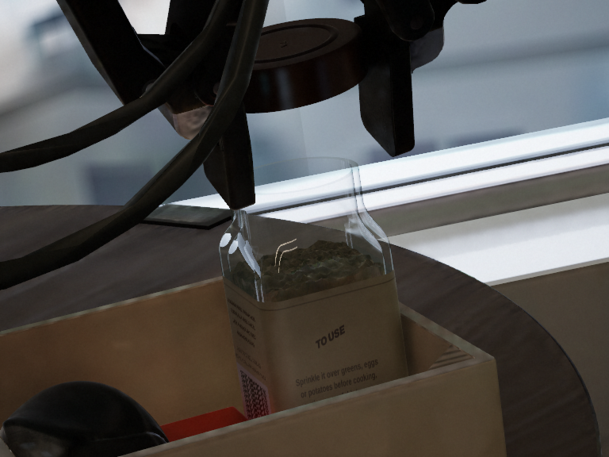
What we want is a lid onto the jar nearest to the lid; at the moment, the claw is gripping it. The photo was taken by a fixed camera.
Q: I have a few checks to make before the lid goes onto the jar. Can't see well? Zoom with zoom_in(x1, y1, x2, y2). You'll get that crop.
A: zoom_in(170, 0, 420, 250)
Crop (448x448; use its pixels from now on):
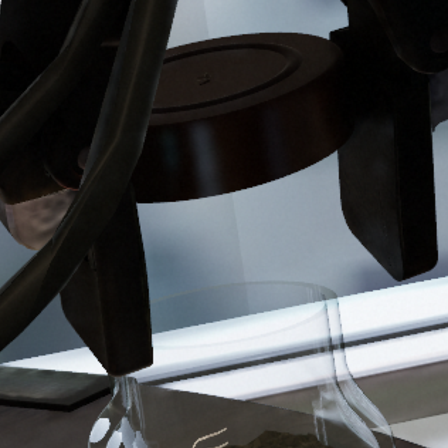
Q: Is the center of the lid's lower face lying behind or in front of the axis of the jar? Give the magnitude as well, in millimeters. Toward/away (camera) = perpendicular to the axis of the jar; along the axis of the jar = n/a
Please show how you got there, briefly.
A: Bottom at (217, 152), jar at (219, 314)
Gap along the axis ≈ 27.2 mm
Pushed straight on, it lands at (241, 318)
Its miss has a component of 7.3 px toward the viewer
Scale that way ≈ 1.57 px/mm
Offset = 7.3 / 1.57 = 4.6 mm
=> 4.6 mm in front
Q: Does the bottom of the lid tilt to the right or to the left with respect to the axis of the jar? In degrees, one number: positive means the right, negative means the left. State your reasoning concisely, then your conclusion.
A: Bottom at (217, 152)
10 mm back along its center line: (204, 92)
If it were straight, that would be at (208, 89)
The difference has a component of 3.9 px to the left
At about 6.39 px/mm, that's 3.9 / 6.39 = 0.6 mm
Its back end leans asin(0.6 / 10) = 3° that way, so its bottom points to the right
=> +3
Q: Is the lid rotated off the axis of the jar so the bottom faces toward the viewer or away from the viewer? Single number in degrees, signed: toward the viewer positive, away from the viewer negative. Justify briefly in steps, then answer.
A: If it were straight, the lid would be seen about 78° from end-on
It's seen about 73° from end-on
Its back end leans 78 - 73 = 5° toward the viewer, so its bottom points away from the viewer
=> -5
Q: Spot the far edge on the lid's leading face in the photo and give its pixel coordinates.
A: (210, 112)
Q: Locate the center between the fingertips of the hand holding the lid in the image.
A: (255, 307)
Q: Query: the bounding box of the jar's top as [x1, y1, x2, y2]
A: [101, 281, 338, 349]
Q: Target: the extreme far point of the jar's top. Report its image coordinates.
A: (215, 285)
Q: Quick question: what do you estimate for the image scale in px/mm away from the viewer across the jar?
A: 1.6
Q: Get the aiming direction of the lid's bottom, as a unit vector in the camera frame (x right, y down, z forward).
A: [0.20, 0.91, 0.36]
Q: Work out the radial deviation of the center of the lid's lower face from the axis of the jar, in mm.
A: 5.8
